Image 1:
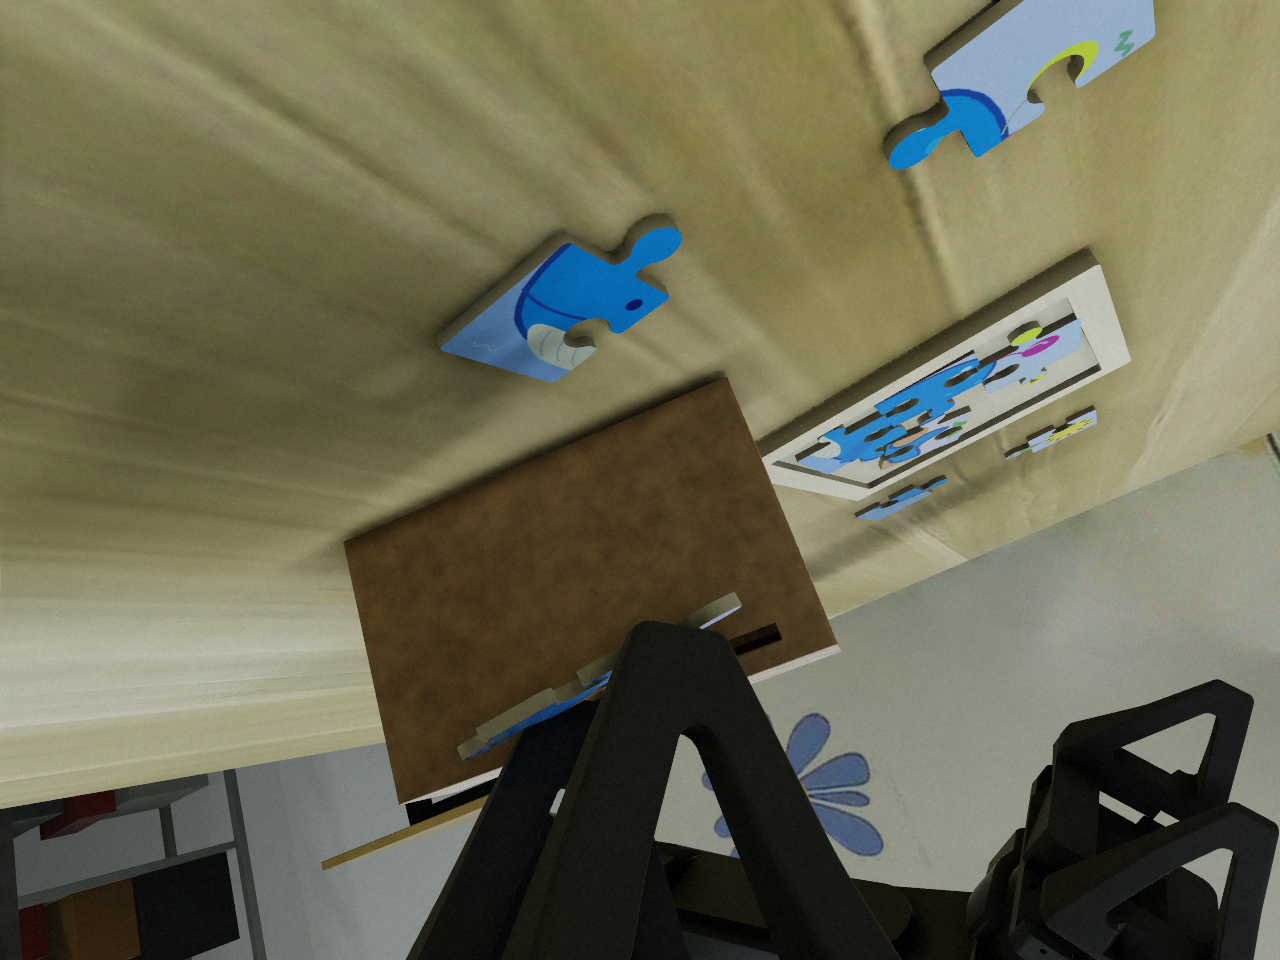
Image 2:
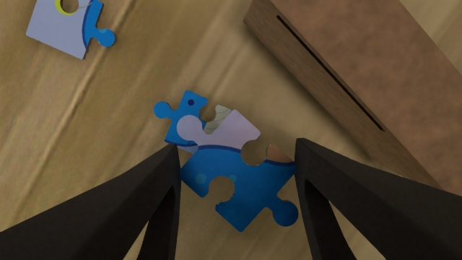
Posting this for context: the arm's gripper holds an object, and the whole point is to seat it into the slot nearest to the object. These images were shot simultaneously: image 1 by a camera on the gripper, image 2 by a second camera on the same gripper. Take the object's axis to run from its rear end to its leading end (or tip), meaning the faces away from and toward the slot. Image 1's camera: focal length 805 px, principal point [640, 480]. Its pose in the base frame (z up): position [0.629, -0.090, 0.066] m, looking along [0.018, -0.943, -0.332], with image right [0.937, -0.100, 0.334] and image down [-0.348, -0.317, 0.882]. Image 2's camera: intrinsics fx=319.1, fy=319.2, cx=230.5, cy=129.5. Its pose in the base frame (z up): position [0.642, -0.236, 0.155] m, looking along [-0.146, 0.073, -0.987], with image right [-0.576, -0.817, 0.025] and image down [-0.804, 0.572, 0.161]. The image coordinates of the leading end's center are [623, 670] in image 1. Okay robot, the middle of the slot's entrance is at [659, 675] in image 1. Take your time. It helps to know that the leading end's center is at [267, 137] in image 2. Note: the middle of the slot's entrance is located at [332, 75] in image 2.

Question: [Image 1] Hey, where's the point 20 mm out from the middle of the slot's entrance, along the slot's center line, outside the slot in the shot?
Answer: [635, 672]
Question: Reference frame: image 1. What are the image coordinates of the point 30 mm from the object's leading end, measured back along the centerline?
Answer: [563, 688]
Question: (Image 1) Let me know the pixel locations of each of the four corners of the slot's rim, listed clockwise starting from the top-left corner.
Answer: [544, 709], [775, 622], [782, 639], [549, 725]
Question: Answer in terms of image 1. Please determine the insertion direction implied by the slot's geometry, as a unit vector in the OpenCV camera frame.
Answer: [0.26, 0.25, 0.93]
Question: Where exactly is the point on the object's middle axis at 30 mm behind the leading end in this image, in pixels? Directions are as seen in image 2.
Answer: [209, 202]
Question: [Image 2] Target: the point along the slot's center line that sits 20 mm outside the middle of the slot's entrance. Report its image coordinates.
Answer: [289, 117]
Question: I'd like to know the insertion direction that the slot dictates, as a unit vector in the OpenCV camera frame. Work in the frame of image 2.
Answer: [0.71, -0.70, -0.10]
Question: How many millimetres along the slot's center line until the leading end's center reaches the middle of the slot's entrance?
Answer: 30 mm
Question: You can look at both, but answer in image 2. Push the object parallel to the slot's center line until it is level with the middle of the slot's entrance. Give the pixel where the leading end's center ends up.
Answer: [331, 74]
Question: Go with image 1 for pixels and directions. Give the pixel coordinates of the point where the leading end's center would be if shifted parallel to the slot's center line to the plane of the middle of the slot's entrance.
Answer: [662, 675]
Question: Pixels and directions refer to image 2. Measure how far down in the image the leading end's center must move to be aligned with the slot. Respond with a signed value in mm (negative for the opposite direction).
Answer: 0
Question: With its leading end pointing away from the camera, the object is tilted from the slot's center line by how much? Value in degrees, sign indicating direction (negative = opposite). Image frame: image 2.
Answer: +5.1
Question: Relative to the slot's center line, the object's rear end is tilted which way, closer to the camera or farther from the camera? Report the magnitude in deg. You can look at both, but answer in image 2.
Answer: Closer, 5.1 degrees
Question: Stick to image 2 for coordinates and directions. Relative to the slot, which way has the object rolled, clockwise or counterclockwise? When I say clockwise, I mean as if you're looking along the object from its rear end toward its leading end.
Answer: Counterclockwise
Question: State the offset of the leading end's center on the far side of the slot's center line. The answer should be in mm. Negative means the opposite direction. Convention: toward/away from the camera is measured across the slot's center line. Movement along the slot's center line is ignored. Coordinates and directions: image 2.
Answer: 0
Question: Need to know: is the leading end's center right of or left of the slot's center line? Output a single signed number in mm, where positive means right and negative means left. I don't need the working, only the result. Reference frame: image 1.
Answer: +1
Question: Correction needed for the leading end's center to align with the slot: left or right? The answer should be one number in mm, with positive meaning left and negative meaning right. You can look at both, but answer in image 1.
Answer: +1
